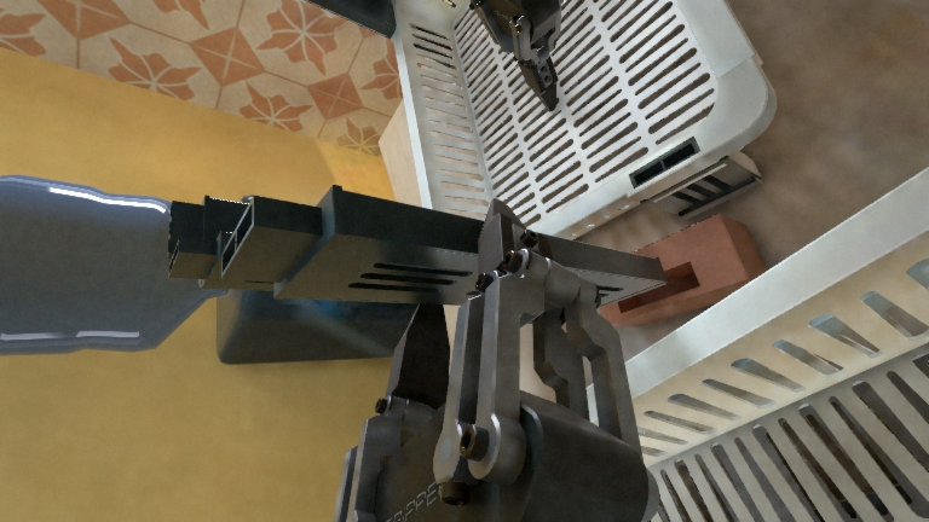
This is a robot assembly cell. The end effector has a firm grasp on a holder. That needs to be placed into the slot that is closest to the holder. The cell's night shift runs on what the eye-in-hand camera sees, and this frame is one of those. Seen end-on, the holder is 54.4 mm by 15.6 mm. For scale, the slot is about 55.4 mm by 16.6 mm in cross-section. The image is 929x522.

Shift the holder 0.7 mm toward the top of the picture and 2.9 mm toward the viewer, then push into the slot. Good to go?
Yes. It's already straight, so go ahead.

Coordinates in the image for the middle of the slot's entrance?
[653, 288]

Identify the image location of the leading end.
[636, 287]

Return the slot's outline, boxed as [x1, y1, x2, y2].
[613, 261, 700, 313]

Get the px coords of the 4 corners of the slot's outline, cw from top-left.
[613, 291], [690, 261], [700, 286], [620, 313]

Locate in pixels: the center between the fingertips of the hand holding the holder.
[461, 245]

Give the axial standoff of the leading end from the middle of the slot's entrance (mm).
16.6 mm

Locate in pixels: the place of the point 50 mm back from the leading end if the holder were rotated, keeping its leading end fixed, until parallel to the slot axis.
[590, 281]
